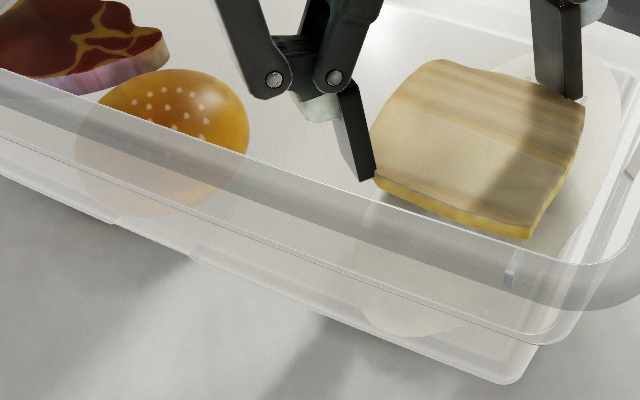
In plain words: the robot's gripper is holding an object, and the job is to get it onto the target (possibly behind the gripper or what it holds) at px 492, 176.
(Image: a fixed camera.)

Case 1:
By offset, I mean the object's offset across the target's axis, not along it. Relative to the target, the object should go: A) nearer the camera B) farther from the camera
A
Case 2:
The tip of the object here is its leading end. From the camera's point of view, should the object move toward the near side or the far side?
Toward the near side.
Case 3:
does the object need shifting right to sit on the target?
yes
